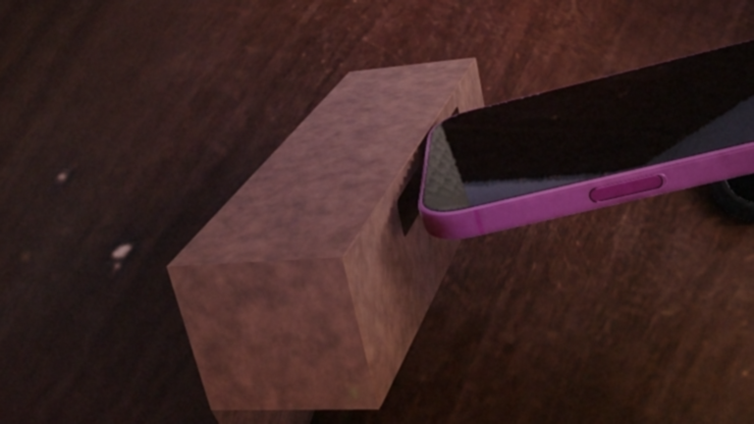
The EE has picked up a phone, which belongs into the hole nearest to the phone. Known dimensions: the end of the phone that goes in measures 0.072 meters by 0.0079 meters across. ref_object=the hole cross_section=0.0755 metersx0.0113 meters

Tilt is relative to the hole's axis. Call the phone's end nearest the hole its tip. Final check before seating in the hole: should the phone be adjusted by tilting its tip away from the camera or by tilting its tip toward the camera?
It should be adjusted by tilting its tip 8.0° away from the camera.
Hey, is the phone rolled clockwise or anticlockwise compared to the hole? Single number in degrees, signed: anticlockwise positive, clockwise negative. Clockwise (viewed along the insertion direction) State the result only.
+1.9
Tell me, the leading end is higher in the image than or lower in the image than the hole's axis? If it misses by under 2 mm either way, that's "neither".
Lower
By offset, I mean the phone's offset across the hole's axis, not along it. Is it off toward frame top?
No
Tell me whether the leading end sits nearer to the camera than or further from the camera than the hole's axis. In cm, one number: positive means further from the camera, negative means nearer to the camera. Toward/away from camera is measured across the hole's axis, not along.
-2.82
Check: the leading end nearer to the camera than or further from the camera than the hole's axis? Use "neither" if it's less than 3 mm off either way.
Nearer
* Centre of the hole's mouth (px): (433, 165)
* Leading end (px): (425, 178)
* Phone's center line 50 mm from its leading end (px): (603, 135)
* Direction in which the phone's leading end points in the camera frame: [-0.95, 0.22, 0.21]
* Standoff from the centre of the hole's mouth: 0.61 cm
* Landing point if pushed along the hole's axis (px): (405, 179)
